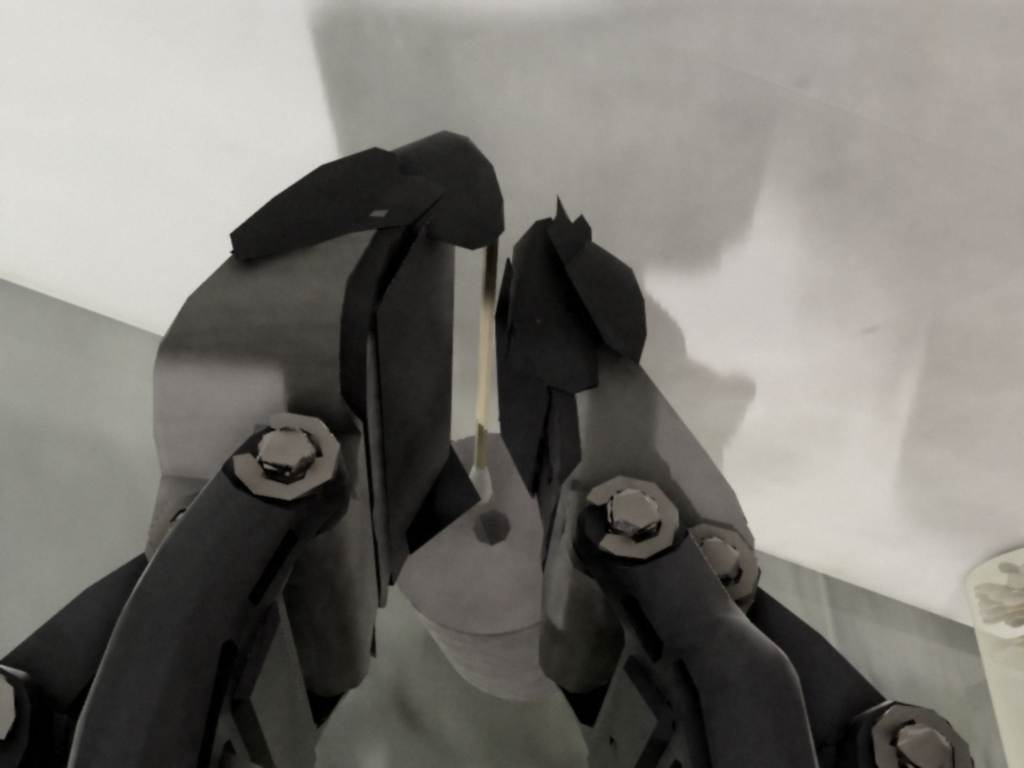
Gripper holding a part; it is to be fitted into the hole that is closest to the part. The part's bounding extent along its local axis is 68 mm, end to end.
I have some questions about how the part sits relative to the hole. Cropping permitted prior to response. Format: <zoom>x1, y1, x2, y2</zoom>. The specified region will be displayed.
<zoom>390, 400, 560, 570</zoom>
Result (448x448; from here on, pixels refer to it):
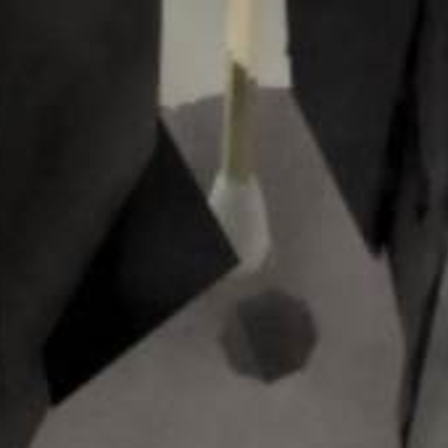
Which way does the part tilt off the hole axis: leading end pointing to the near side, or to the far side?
near side
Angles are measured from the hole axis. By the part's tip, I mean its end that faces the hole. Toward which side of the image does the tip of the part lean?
Left
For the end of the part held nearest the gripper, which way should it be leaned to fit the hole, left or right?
left
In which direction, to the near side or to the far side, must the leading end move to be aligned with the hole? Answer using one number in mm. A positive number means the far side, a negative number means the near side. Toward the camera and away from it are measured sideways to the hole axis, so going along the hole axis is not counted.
-4
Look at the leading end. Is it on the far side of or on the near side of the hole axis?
far side
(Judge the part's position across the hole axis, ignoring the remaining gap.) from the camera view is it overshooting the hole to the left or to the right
to the left
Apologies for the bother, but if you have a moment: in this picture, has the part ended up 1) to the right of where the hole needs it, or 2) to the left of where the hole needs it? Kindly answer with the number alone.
2
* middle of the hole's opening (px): (269, 336)
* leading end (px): (231, 287)
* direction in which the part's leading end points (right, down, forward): [-0.06, 0.68, 0.73]
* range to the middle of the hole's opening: 17.4 cm
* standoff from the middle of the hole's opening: 1 mm
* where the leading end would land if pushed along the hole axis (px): (234, 294)
